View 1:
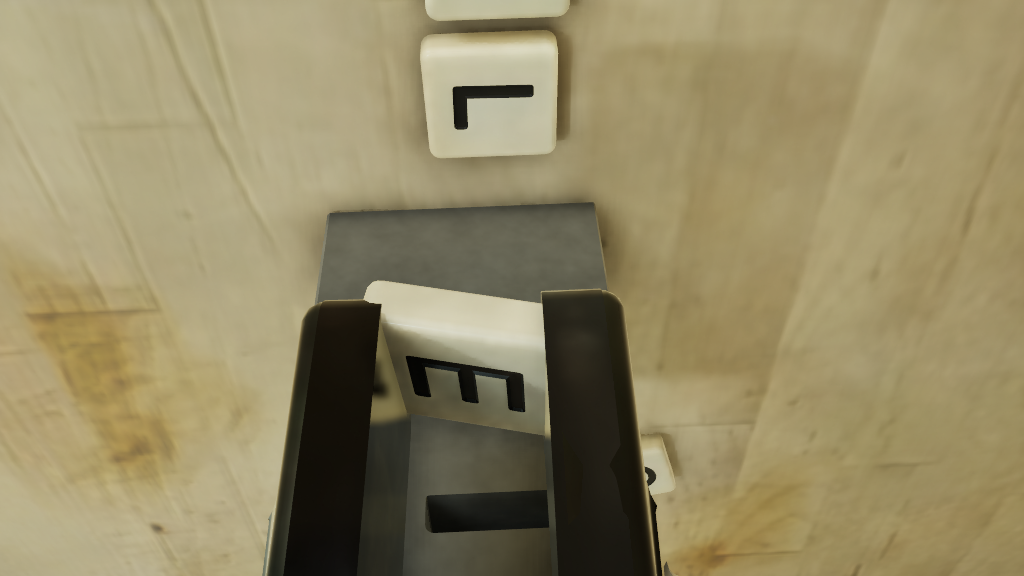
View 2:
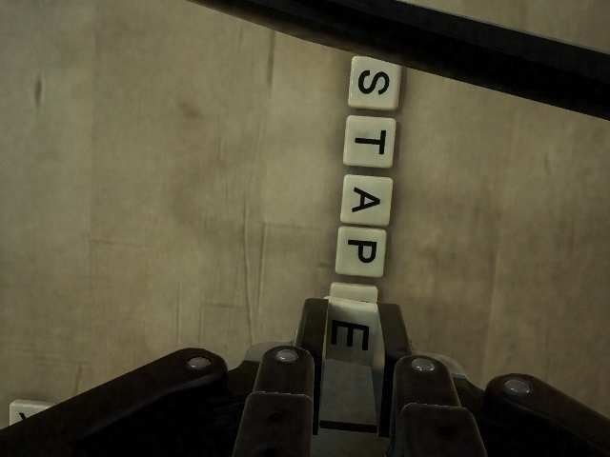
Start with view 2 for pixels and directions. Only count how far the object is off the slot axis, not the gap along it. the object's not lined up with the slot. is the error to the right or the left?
to the left

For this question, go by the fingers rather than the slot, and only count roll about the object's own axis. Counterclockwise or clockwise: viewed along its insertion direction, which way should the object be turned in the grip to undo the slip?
It should be turned counterclockwise in the grip.

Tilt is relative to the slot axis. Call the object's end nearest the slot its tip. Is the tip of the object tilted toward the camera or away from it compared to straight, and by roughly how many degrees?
Away from the camera, 9°

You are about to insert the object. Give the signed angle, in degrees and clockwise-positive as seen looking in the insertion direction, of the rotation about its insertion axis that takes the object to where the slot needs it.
-13°
